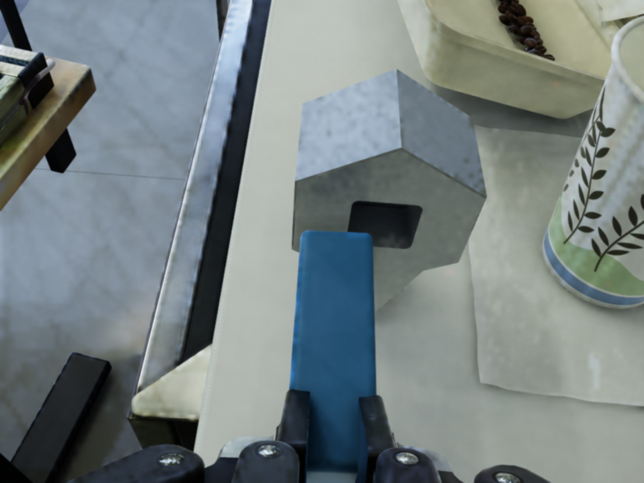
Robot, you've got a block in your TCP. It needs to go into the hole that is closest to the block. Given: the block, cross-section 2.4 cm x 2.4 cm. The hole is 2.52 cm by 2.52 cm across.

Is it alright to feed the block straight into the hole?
Not yet. Turn the block 2.9° clockwise, as seen from its tail end. Move the block 17 mm to the right and 5 mm further from the camera. Then push it straight in.

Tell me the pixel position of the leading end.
x=335, y=250

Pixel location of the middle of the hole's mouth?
x=382, y=226

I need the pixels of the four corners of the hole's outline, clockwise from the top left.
x=352, y=200, x=423, y=205, x=410, y=249, x=345, y=244

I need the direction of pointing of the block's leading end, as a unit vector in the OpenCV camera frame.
[0.04, -0.78, 0.62]

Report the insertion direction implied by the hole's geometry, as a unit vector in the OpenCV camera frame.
[0.04, -0.78, 0.62]

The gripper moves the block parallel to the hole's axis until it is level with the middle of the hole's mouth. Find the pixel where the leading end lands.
x=336, y=216

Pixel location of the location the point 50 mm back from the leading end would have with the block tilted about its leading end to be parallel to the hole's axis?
x=330, y=385

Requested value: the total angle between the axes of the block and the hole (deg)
0.5°

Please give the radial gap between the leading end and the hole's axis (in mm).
18 mm
